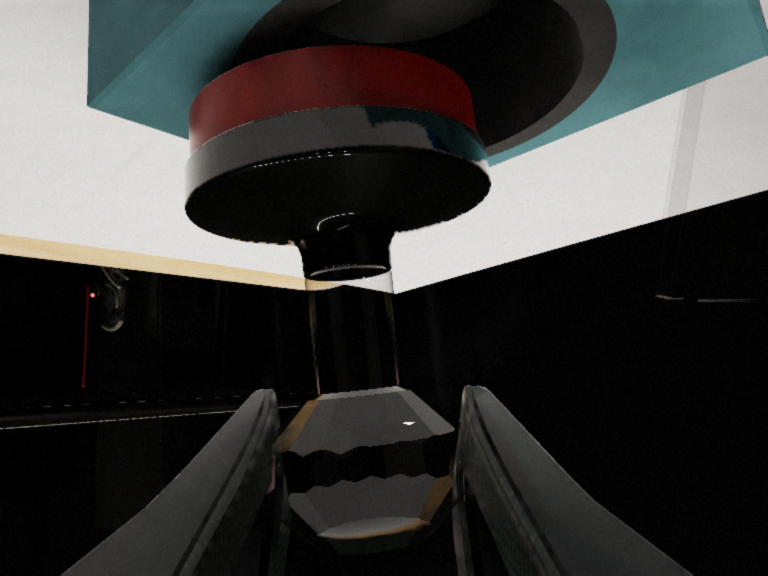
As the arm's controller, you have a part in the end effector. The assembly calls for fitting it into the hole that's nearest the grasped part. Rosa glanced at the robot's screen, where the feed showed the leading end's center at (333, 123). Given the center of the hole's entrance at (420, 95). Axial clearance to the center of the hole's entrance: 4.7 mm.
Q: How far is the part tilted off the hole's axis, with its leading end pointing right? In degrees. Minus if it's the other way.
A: 0
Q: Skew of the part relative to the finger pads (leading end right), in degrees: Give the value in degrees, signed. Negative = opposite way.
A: -5
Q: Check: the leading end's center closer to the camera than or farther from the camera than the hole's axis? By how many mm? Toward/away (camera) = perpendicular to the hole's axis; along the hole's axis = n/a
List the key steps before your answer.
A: Leading end at (333, 123), hole at (420, 95)
Gap along the axis ≈ 4.7 mm
Pushed straight in, it lands at (331, 100)
Its miss has a component of 5.0 px closer to the camera
Scale that way ≈ 2.98 px/mm
Offset = 5.0 / 2.98 = 1.7 mm
Answer: Closer, 1.7 mm
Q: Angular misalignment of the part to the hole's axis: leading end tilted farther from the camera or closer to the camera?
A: Closer
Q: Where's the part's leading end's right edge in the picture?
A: (470, 107)
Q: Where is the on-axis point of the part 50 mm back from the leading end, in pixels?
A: (361, 406)
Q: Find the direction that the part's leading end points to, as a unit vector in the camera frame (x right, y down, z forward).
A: [-0.11, -0.98, 0.15]
